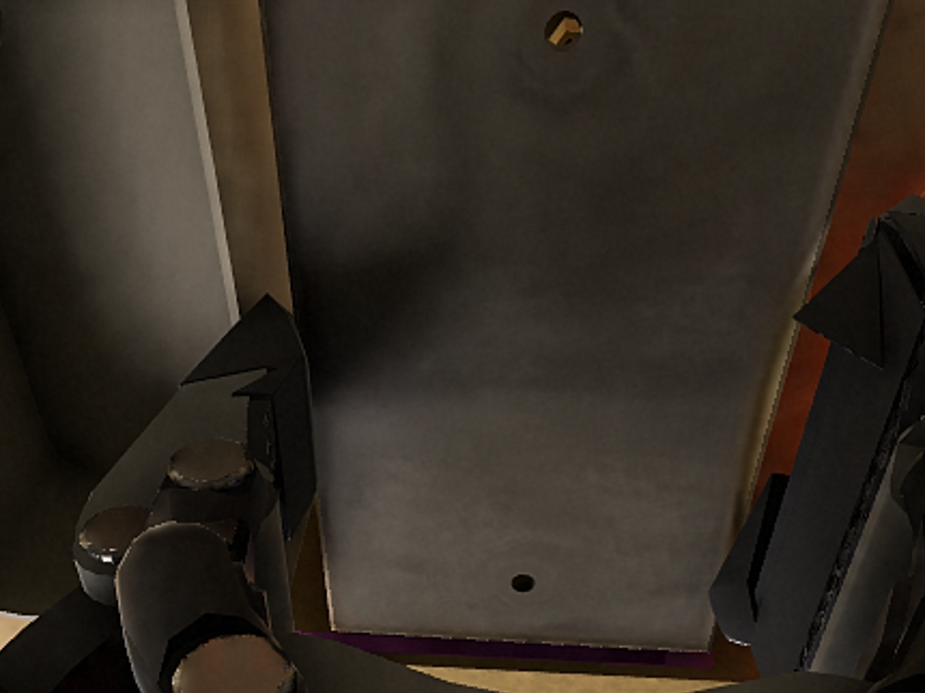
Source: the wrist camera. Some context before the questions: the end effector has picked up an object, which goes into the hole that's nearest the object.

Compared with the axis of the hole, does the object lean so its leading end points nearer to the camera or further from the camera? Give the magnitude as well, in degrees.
1° further
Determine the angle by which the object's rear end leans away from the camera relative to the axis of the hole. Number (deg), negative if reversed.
-1
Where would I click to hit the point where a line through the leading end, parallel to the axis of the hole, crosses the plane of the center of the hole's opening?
(515, 643)
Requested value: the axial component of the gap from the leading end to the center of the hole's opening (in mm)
1.1
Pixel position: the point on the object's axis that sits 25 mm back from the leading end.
(525, 530)
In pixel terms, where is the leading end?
(516, 639)
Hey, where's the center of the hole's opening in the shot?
(471, 647)
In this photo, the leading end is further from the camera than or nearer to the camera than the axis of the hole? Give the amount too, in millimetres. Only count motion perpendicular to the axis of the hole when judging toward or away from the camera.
1.5 mm further
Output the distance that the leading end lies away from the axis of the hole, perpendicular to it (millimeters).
7.9
